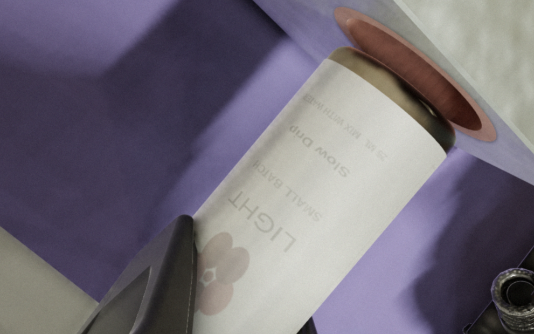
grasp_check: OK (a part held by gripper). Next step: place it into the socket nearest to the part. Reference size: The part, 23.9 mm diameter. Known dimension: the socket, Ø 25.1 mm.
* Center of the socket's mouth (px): (411, 75)
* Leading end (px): (399, 89)
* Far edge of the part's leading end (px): (392, 98)
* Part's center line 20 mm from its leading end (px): (316, 188)
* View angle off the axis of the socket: 78.3 degrees
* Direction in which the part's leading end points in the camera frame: [0.64, -0.77, -0.03]
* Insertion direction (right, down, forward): [0.66, -0.75, -0.01]
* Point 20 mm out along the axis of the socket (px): (323, 176)
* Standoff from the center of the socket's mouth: 1.8 mm
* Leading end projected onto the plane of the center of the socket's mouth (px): (407, 80)

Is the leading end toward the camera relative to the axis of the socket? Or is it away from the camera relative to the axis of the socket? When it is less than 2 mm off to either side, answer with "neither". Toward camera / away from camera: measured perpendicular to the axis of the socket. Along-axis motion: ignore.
Away

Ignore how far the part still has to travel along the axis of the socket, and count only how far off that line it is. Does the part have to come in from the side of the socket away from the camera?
Yes

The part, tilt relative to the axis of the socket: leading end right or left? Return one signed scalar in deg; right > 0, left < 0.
-1.0

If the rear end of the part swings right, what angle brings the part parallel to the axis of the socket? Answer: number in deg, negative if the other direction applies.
-1.0

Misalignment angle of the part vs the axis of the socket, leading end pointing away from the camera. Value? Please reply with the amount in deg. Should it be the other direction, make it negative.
-0.9

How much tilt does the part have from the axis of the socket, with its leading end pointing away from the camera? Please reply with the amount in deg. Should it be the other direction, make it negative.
-0.9
